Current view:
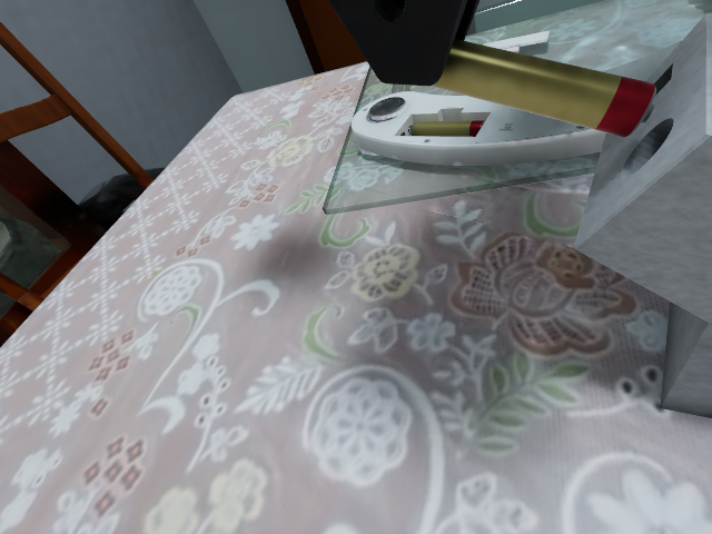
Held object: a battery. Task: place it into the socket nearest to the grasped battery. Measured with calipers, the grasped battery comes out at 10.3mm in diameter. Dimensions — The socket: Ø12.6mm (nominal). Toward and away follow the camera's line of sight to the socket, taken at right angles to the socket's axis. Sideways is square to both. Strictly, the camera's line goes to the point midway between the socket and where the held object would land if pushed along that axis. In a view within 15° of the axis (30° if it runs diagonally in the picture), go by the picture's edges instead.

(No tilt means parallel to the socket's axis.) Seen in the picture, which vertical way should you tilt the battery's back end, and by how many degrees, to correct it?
Up, 11°
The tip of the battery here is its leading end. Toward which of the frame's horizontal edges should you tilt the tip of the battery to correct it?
Toward the bottom edge
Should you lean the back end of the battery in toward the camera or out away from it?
toward
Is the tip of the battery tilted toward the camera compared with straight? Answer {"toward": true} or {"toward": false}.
{"toward": true}
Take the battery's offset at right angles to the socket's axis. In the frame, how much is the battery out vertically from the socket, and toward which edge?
5.5 mm, toward the top edge
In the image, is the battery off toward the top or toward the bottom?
Top
